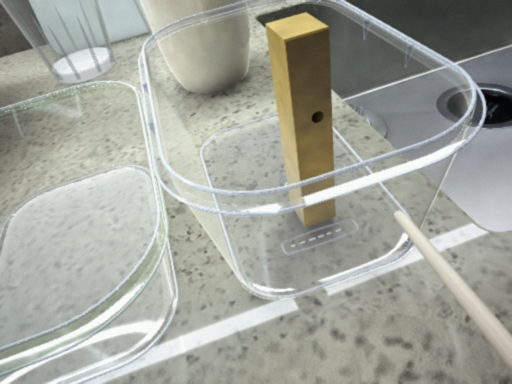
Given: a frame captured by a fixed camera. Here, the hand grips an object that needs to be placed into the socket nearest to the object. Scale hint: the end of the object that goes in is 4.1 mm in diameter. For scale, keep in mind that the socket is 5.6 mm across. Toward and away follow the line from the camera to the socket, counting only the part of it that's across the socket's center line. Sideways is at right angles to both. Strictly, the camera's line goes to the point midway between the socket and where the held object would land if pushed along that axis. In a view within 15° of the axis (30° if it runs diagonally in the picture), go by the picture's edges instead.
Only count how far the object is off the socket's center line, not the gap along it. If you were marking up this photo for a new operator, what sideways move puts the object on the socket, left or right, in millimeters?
Right, 2 mm
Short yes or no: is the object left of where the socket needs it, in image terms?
Yes
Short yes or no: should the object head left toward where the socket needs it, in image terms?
No
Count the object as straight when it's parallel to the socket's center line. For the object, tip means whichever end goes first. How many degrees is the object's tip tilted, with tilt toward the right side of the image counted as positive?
3°
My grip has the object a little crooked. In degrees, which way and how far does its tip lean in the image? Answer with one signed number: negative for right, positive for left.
-3°
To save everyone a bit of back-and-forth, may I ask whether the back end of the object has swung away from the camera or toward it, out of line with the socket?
Away
